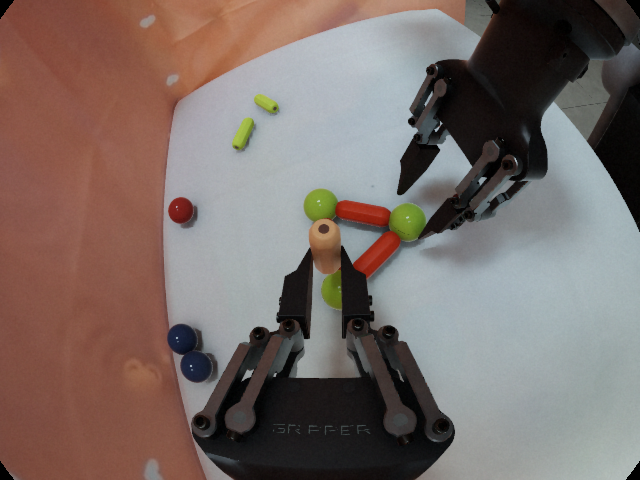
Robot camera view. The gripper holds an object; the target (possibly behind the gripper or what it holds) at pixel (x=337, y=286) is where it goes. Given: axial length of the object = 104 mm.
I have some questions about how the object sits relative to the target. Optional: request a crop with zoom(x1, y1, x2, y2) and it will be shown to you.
zoom(270, 230, 370, 330)
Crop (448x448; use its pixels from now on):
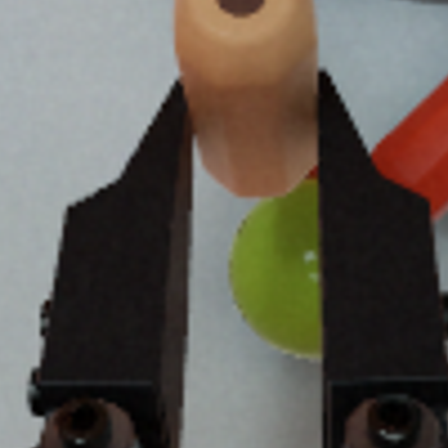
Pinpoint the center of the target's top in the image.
[301, 252]
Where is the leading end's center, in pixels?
[267, 216]
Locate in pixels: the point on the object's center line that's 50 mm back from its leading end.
[252, 94]
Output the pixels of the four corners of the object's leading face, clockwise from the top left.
[263, 141], [350, 210], [272, 295], [185, 222]
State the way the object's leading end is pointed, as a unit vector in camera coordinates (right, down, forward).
[0.08, 0.47, 0.88]
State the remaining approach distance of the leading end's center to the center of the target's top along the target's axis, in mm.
Hard to tell at this size: probably 0 to 17 mm. A closer look would help.
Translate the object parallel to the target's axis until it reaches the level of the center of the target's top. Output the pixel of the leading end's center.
[271, 220]
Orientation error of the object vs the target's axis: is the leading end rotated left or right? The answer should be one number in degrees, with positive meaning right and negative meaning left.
-10
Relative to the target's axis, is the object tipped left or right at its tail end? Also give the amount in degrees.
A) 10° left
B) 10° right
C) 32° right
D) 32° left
B
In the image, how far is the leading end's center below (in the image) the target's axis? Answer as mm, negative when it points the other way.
-6.2
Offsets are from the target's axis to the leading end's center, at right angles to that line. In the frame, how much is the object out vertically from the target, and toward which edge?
6.2 mm, toward the top edge
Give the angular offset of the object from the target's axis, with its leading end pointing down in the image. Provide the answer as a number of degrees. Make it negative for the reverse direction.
8
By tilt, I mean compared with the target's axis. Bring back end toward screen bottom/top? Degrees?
Toward screen bottom, 8°
